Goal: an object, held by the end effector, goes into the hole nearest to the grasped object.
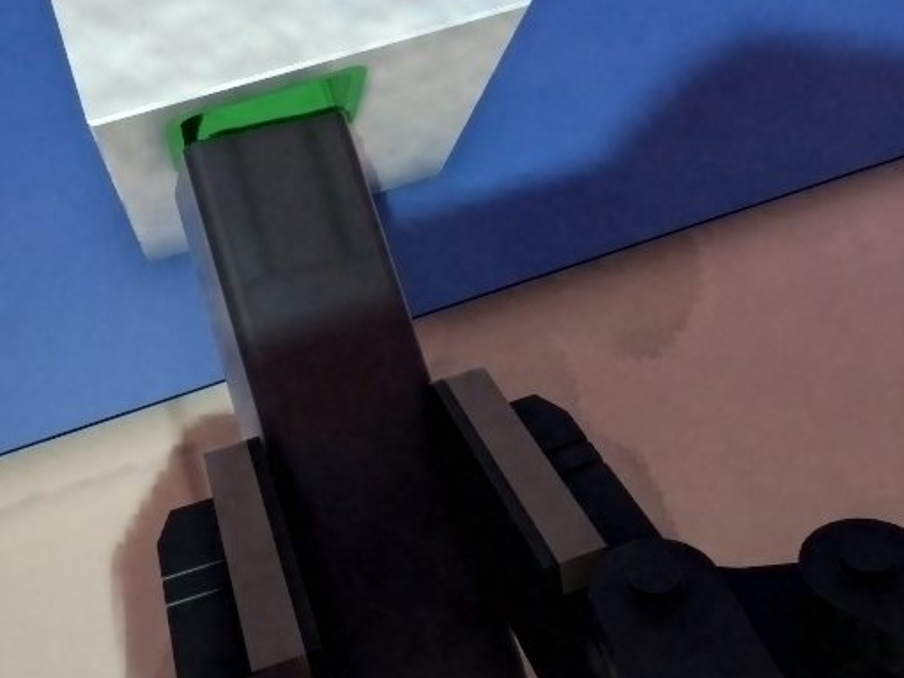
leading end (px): (257, 155)
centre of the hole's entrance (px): (266, 122)
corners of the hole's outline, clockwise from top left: (179, 120), (353, 71), (341, 124), (188, 168)
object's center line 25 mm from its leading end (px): (311, 335)
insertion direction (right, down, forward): [-0.33, -0.92, 0.21]
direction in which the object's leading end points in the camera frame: [-0.31, -0.91, 0.26]
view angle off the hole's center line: 74°
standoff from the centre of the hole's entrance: 3.9 mm
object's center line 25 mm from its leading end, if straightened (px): (315, 335)
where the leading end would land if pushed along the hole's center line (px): (248, 128)
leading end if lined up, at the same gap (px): (275, 149)
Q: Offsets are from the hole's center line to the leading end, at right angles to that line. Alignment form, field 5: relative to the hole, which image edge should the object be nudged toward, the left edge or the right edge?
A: Right edge
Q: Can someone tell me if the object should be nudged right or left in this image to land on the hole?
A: It should be nudged right.
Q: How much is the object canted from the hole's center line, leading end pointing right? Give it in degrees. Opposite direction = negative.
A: 1
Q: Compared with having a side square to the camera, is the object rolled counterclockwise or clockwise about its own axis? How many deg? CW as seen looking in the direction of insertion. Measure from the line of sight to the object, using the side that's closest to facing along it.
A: 12° clockwise
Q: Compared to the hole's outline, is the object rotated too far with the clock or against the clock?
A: with
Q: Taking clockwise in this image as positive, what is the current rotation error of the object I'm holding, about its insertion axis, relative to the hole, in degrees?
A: +8°
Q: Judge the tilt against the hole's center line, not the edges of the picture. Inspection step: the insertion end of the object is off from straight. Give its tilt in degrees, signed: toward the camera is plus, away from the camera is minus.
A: -3°
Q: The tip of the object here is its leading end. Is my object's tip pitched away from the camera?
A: Yes.
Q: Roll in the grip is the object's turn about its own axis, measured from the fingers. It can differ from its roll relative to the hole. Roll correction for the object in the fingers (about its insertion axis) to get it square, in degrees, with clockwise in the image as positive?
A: -7°
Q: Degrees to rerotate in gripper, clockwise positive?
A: -7°
